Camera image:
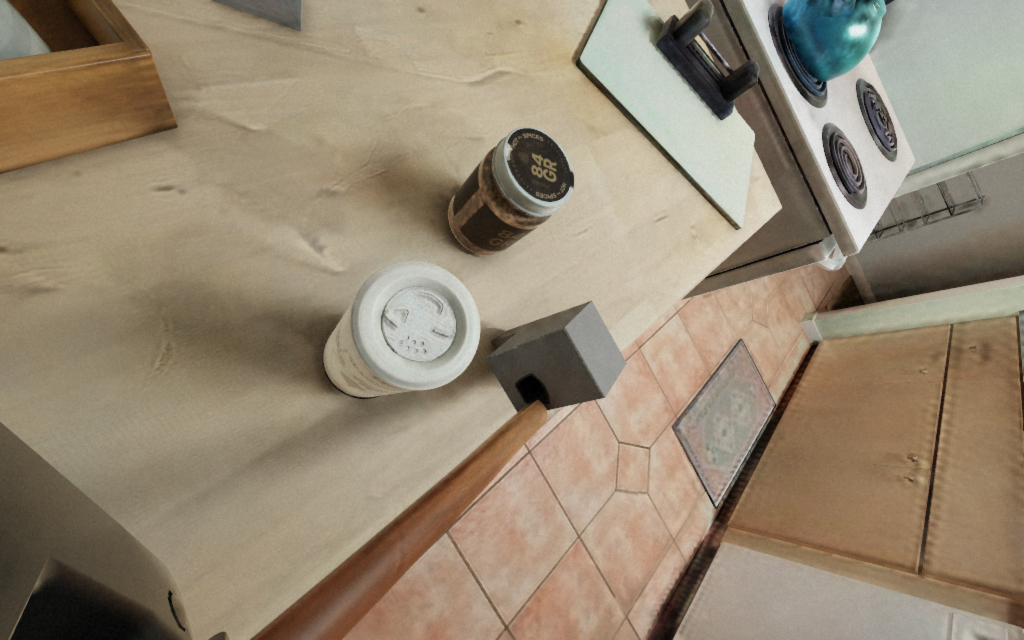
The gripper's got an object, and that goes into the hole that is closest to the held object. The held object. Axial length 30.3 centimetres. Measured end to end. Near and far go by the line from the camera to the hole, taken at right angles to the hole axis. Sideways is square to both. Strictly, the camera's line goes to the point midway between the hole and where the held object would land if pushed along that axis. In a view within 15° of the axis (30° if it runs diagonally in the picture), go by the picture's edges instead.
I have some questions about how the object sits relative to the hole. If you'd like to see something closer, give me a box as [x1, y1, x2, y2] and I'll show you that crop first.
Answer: [470, 330, 640, 500]
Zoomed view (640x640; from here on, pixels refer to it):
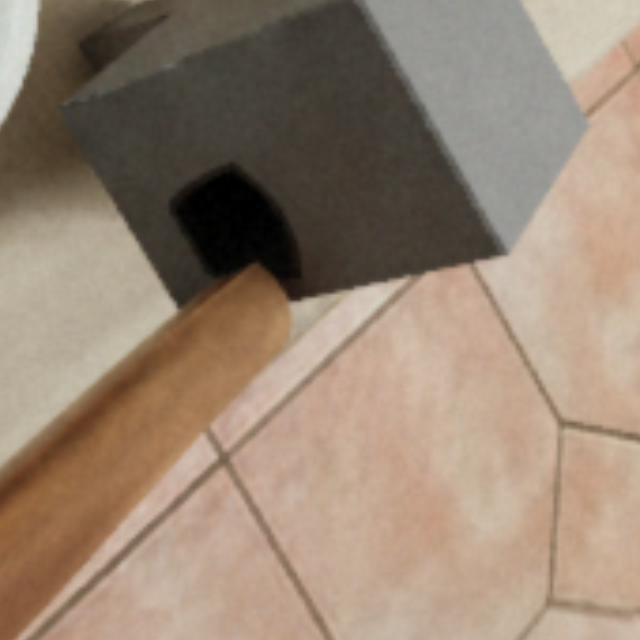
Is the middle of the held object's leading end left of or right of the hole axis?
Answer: Right
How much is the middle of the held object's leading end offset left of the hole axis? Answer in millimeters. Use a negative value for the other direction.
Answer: -9.3
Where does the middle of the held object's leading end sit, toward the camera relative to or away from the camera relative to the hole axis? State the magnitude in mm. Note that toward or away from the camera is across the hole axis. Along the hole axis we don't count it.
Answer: 6.8 mm away
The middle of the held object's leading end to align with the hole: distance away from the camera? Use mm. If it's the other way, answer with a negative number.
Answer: -6.8
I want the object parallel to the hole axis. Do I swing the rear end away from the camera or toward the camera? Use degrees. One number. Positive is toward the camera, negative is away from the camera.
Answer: -12
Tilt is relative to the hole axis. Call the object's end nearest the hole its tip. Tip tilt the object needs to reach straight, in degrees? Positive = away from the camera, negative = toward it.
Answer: -12°
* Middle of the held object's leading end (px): [251, 304]
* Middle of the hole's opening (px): [234, 228]
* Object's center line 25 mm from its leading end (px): [171, 379]
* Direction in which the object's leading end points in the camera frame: [0.49, -0.21, 0.84]
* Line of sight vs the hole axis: 47 deg
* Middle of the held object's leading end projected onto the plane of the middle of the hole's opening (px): [260, 293]
